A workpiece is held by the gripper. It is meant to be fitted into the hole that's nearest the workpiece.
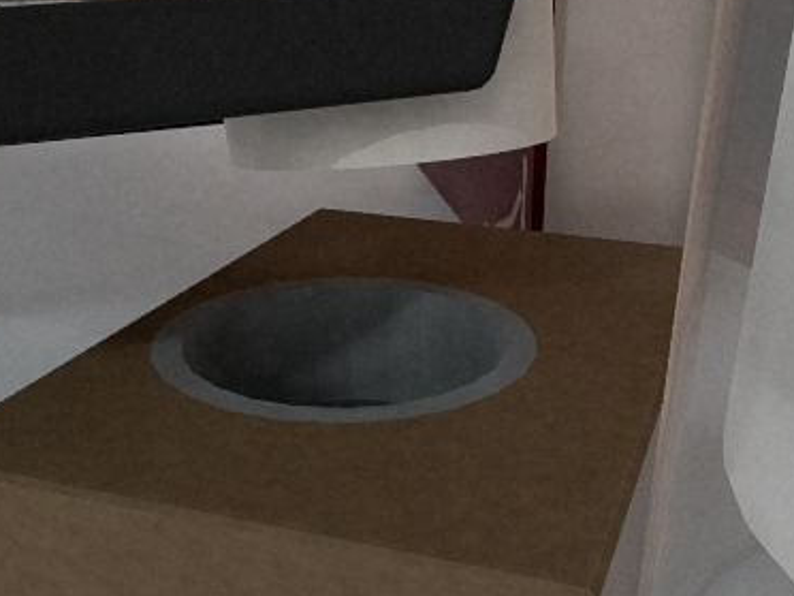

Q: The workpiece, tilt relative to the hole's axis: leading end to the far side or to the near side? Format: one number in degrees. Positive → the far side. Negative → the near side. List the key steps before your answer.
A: Leading end at x=393, y=146
10 mm back along its center line: x=383, y=52
If it were straight, that would be at x=390, y=53
The difference has a component of 1.5 px to the far side
At about 1.3 px/mm, that's 1.5 / 1.3 = 1.2 mm
Its upper end leans asin(1.2 / 10) = 7° that way, so its leading end points to the near side
So: -7
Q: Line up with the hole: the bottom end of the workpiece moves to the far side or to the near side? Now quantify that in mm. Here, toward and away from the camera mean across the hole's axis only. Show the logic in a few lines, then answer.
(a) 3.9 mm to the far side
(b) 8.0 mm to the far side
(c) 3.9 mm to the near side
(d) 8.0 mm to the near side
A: Leading end at x=393, y=146, hole at x=346, y=338
Gap along the axis ≈ 20.3 mm
Pushed straight in, it lands at x=398, y=311
Its miss has a component of 24.7 px to the far side
Scale that way ≈ 3.1 px/mm
Offset = 24.7 / 3.1 = 8.0 mm
So: d
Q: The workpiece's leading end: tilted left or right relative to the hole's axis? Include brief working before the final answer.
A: Leading end at x=393, y=146
10 mm back along its center line: x=383, y=52
If it were straight, that would be at x=390, y=53
The difference has a component of 7.4 px left
At about 9.02 px/mm, that's 7.4 / 9.02 = 0.8 mm
Its upper end leans asin(0.8 / 10) = 5° that way, so its leading end points right
So: Right
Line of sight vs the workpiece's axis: 84 deg
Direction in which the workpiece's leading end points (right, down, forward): [0.08, 0.90, 0.43]
